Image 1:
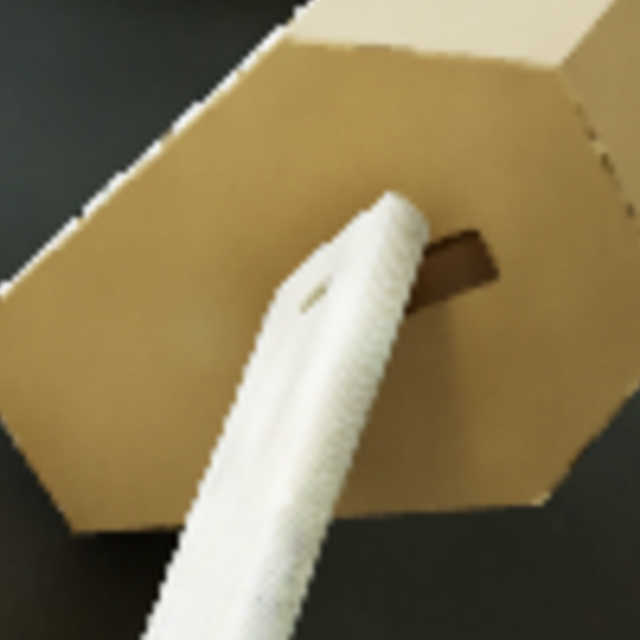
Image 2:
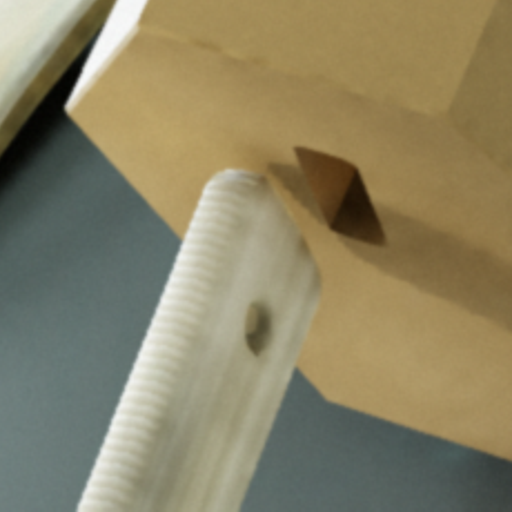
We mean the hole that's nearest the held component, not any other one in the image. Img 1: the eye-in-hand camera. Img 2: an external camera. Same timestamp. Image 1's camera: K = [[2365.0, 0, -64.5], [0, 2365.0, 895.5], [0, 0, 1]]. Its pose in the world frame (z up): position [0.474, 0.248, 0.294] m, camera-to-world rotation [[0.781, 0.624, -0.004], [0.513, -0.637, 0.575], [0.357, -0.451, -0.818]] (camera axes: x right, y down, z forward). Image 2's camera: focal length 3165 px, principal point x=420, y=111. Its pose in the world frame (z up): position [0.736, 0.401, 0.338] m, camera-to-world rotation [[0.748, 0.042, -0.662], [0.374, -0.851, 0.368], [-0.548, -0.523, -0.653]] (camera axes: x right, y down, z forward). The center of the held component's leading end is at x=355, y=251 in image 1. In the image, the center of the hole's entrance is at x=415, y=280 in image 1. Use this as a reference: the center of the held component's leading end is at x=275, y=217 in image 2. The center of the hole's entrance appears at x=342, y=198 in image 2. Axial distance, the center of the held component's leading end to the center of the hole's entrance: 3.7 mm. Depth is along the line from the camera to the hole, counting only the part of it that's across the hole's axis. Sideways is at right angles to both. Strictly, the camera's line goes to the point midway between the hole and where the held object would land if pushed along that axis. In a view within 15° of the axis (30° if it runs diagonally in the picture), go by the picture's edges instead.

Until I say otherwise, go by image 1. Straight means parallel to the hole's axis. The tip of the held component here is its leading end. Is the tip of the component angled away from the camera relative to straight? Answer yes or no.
yes
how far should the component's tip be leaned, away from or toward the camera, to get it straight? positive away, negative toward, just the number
-8.2°
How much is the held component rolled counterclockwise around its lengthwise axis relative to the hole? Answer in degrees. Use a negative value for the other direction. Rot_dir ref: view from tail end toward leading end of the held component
12.8
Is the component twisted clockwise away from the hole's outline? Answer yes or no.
No
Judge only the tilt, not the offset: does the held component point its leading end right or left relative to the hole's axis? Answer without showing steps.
left
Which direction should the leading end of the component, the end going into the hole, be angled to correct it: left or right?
right
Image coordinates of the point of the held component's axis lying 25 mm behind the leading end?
x=318, y=342
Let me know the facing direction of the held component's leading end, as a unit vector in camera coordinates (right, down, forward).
[0.32, -0.67, 0.67]
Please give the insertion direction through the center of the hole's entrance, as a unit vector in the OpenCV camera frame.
[0.51, -0.64, 0.58]
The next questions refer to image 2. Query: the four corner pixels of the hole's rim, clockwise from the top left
x=290, y=142, x=355, y=162, x=391, y=250, x=330, y=231
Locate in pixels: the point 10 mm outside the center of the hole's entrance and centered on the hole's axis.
x=310, y=268
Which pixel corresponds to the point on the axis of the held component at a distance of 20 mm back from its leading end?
x=219, y=348
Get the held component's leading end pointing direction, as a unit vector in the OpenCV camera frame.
[0.31, -0.77, 0.56]
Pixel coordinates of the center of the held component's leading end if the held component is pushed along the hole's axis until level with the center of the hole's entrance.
x=286, y=192
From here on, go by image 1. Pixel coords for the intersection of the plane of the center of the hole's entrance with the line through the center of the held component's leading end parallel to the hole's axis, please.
x=366, y=238
